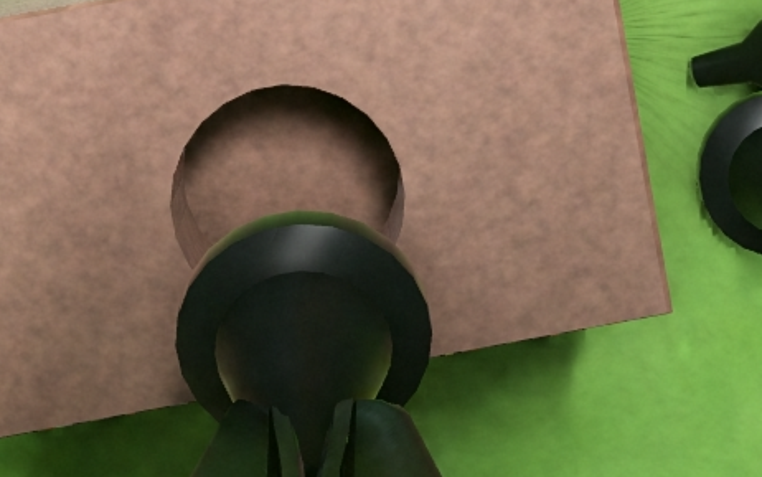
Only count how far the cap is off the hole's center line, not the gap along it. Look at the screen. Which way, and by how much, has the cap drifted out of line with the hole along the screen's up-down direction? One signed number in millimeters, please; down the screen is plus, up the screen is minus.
+1.8 mm
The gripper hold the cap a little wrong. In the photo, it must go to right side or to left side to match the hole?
Left side
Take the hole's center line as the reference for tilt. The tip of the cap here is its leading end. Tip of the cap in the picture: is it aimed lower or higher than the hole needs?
higher
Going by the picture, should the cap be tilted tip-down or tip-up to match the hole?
tip-down
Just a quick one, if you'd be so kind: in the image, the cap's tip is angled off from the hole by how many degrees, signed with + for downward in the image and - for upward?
-15°
